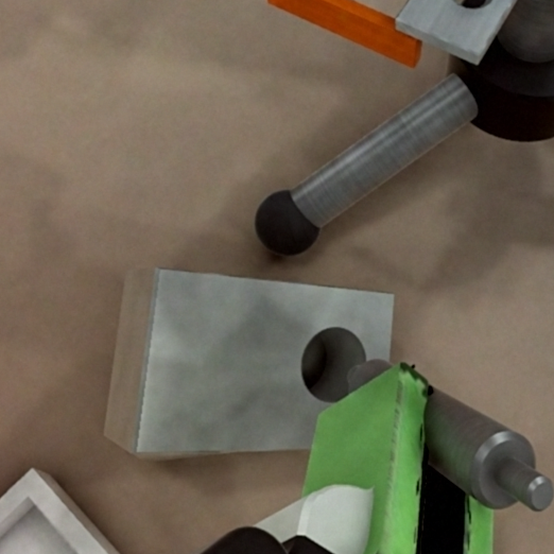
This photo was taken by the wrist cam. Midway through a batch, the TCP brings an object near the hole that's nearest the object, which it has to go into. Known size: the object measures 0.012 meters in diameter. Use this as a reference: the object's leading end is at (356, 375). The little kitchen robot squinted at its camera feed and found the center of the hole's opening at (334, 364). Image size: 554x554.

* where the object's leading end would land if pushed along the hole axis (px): (325, 370)
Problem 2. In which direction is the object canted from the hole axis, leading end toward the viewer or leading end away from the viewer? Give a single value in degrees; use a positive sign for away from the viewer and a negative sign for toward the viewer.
6
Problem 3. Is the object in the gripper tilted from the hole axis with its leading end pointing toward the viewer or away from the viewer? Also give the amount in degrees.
6 degrees away
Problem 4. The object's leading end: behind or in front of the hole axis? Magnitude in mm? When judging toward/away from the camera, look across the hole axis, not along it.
2.2 mm in front
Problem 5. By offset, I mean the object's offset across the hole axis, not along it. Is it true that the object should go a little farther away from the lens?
Yes
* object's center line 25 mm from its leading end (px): (406, 407)
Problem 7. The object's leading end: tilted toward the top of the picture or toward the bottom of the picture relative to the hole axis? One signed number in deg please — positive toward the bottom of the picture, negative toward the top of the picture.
-10
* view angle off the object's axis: 27 degrees
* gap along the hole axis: 14.9 mm
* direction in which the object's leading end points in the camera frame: [-0.42, -0.03, 0.90]
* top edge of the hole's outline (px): (341, 327)
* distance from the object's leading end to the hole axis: 2.7 mm
